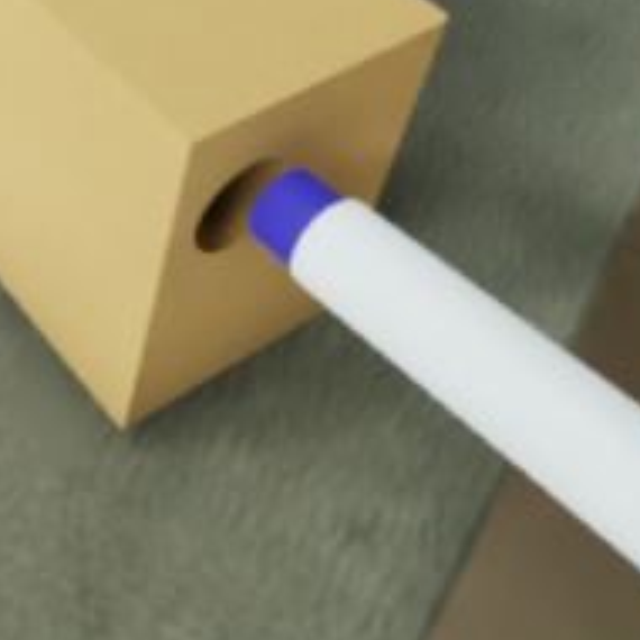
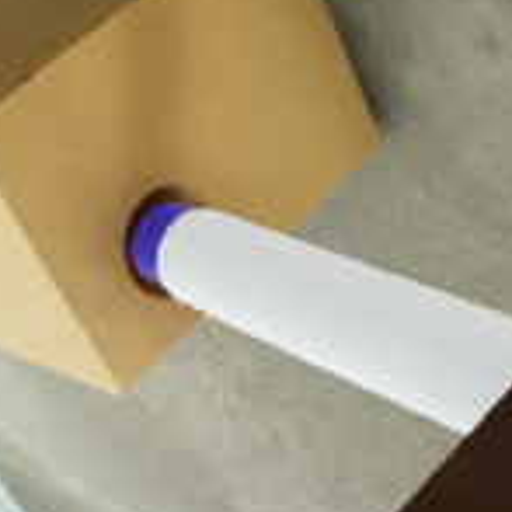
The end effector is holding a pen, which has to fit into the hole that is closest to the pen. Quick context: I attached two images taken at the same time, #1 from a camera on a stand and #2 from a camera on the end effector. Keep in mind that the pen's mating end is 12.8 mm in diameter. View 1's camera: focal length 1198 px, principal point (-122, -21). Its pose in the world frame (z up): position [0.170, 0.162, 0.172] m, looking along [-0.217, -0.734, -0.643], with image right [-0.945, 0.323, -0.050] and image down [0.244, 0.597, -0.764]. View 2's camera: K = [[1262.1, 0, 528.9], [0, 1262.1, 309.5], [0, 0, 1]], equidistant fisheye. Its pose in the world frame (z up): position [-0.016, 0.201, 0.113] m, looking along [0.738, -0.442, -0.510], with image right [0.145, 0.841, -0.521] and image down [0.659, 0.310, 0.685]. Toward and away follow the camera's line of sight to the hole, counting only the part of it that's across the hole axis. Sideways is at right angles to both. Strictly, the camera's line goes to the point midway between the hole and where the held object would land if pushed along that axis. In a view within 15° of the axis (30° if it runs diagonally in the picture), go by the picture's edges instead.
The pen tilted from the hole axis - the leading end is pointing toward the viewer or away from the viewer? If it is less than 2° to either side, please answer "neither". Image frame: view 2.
away

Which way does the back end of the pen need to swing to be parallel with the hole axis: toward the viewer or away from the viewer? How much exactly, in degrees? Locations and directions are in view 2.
3.8° away

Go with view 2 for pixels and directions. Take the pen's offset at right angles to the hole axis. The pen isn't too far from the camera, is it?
No, it isn't.

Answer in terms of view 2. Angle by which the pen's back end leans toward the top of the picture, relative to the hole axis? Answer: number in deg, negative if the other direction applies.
-5.5

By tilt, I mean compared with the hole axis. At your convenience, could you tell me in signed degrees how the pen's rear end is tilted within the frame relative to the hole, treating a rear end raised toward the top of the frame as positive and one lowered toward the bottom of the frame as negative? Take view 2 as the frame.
-5.5°
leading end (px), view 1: (279, 203)
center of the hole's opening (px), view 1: (242, 205)
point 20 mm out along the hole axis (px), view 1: (359, 315)
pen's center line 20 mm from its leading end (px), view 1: (406, 302)
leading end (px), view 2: (165, 242)
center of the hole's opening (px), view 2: (170, 242)
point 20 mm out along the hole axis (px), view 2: (262, 262)
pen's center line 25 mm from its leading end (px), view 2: (271, 285)
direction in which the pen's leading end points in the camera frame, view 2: [-0.73, -0.25, 0.63]
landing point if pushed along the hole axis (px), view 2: (151, 238)
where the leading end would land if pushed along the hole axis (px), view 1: (260, 185)

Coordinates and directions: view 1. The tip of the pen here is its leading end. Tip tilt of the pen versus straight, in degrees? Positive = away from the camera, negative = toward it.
+5.7°

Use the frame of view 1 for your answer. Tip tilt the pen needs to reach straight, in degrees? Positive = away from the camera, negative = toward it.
-5.7°
